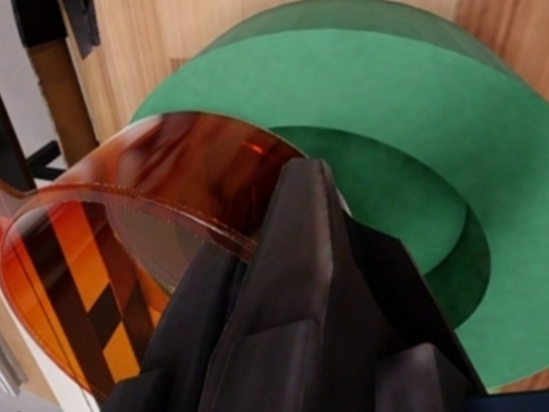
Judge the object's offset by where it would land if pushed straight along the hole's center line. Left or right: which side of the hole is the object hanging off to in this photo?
left
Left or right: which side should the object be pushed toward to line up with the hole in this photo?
right
